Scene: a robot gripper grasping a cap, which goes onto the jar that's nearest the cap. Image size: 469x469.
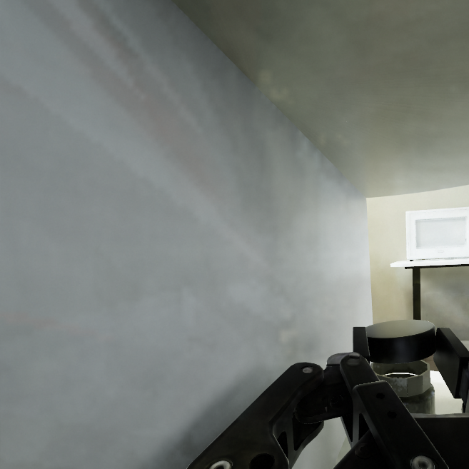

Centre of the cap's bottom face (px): x=398, y=351
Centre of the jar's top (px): x=399, y=366
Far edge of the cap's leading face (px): x=398, y=340
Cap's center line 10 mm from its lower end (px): x=396, y=334
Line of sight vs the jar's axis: 69.0°
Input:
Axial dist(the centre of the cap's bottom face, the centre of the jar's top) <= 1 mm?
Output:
No
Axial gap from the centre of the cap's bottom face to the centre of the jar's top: 13.2 mm
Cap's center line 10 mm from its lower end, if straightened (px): x=398, y=334
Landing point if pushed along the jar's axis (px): x=399, y=372
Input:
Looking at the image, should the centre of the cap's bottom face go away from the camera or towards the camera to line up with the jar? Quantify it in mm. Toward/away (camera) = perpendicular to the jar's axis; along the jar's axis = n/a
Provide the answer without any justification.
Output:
9.9 mm away
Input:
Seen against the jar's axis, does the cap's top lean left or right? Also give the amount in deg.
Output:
4.4° left
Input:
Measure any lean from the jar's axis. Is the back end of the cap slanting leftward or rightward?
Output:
It slants leftward.
